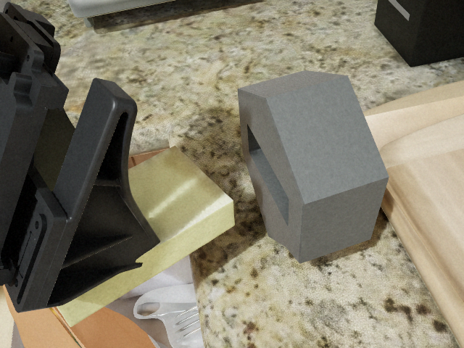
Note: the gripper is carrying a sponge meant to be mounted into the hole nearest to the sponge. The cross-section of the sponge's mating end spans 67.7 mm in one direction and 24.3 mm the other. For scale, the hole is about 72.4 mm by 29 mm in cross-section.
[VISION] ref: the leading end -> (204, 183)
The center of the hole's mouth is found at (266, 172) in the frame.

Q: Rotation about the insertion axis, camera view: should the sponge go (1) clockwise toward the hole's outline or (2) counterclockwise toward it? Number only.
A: 1

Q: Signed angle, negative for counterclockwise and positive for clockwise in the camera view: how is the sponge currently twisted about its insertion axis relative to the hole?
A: -3°

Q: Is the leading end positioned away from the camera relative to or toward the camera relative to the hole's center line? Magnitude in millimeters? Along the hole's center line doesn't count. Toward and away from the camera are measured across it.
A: Hard to tell from this view: probably between 3.0 mm toward and 9.0 mm away. I'd look again from closer, or from another side.

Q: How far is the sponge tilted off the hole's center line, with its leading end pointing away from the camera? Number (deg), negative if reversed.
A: 15

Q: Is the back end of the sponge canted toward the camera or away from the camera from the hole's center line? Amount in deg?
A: Toward, 15°

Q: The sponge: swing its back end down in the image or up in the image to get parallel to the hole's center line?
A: Up

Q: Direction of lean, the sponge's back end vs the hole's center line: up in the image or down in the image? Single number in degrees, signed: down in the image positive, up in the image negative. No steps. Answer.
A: 12

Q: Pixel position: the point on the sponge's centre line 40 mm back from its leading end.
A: (152, 212)

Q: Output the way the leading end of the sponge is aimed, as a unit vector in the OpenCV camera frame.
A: [0.80, -0.45, 0.40]

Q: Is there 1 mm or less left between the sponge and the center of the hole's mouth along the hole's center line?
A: No

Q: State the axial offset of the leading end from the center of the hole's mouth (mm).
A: 41.4 mm

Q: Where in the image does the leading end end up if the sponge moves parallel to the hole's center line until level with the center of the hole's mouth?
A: (262, 165)

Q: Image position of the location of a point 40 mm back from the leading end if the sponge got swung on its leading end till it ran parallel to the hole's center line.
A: (145, 201)
